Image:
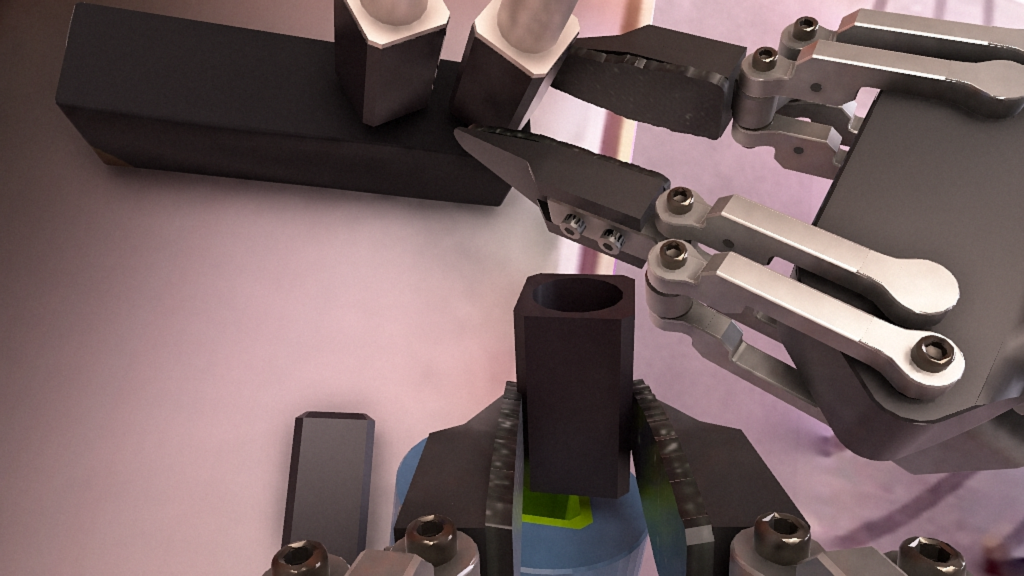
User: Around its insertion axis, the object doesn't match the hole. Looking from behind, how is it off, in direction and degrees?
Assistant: Clockwise by 8°
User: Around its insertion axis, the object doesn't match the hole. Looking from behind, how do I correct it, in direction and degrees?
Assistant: Counter-clockwise by 8°
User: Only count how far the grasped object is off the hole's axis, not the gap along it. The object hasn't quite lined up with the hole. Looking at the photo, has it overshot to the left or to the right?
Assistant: It has overshot to the right.
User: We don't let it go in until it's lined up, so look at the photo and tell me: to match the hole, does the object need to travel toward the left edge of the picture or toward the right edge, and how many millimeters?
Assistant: Toward the left edge, 10.3 mm
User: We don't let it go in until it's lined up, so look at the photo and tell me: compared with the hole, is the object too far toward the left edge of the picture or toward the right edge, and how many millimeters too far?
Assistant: Toward the right edge, 10.3 mm
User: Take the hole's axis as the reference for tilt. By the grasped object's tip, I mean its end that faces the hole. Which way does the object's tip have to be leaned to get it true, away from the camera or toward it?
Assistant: Toward
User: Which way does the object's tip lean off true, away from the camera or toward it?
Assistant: Away
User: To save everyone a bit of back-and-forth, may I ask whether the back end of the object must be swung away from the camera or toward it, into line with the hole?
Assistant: Away
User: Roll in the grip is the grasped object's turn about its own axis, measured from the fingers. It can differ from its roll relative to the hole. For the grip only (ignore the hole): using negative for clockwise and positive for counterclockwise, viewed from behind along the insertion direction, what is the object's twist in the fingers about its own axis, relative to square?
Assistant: -8°
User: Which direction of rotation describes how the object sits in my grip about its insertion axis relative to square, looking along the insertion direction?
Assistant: Clockwise
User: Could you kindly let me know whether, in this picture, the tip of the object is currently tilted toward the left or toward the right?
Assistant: The tip is tilted toward the right.
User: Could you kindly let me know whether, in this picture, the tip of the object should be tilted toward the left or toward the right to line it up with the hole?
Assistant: The tip should be tilted toward the left.
